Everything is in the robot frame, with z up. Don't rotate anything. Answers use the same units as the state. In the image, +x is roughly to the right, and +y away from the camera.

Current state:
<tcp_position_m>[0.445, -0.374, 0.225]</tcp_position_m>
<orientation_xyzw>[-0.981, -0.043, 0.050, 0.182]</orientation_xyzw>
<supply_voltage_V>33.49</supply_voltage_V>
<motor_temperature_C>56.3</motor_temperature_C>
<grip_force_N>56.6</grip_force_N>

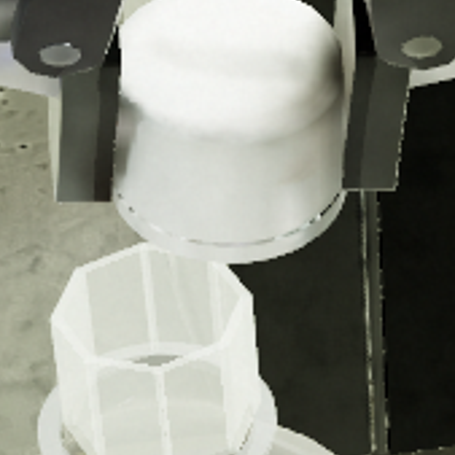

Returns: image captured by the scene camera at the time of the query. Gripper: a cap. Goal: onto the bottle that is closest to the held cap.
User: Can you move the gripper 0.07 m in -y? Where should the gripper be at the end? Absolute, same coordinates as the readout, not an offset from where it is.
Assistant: [0.445, -0.444, 0.225]
